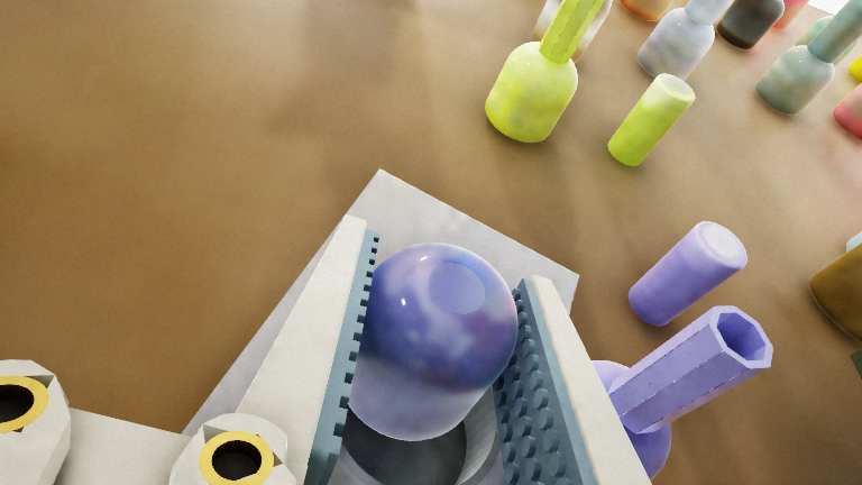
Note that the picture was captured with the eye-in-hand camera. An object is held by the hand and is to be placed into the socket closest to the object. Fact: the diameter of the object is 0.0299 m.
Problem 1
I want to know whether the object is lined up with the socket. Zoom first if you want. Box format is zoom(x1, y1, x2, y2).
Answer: zoom(210, 155, 540, 485)
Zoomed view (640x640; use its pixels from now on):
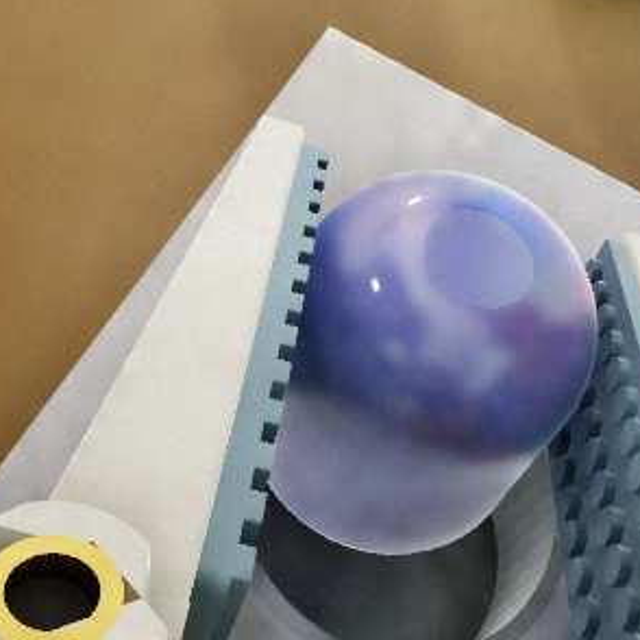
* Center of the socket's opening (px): (402, 480)
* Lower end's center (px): (379, 421)
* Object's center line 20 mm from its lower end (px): (435, 329)
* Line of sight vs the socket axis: 27.7 degrees
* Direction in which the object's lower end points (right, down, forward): [-0.30, 0.61, 0.74]
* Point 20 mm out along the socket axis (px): (465, 398)
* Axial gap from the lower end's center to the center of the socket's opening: 2.1 mm
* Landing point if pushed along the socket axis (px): (374, 429)
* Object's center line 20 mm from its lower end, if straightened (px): (438, 331)

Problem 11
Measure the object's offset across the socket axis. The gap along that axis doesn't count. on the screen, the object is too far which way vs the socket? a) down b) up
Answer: b

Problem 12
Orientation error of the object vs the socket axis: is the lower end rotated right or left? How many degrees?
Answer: 0.8 degrees right

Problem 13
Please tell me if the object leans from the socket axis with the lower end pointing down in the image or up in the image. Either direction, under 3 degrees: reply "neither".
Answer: neither
